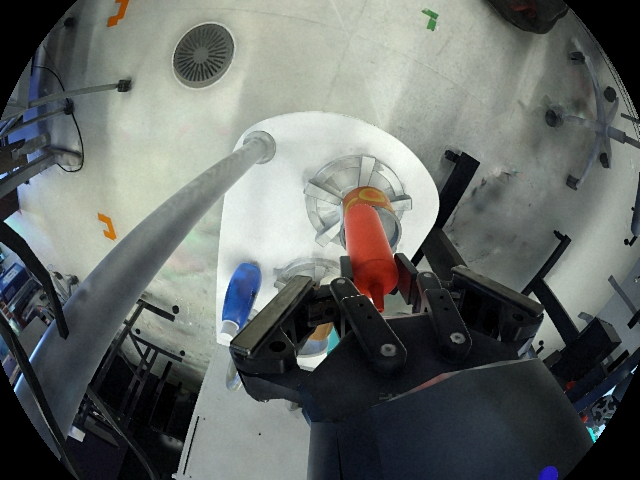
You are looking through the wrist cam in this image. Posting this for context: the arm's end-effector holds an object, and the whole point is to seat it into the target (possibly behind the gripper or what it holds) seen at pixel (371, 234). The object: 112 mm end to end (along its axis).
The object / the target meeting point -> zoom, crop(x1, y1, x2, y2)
crop(250, 80, 490, 320)
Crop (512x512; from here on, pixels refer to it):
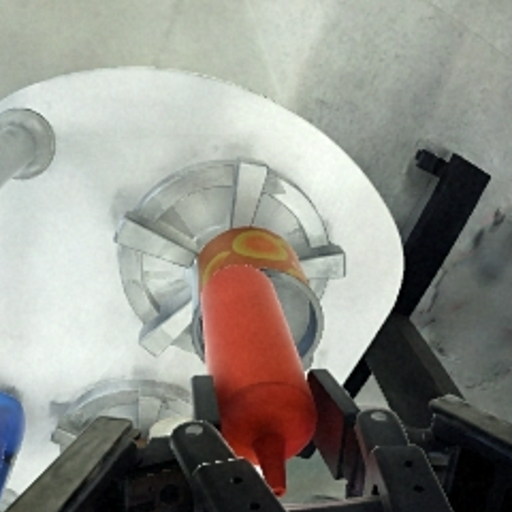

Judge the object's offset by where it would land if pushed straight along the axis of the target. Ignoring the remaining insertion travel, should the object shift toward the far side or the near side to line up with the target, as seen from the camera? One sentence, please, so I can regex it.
It should shift toward the far side.

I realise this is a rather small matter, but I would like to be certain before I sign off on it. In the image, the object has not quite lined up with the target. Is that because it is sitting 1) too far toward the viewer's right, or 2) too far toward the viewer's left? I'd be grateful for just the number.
2

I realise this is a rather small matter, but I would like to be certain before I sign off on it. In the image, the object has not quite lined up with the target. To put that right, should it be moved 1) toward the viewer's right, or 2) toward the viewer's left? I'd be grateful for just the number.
1

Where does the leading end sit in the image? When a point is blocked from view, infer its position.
(237, 297)

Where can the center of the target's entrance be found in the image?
(258, 330)

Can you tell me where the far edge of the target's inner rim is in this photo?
(268, 376)

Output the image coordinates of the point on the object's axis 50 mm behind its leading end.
(252, 362)

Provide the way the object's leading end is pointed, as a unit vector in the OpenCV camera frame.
[0.04, -0.56, 0.83]

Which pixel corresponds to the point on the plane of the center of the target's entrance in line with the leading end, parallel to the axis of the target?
(236, 293)
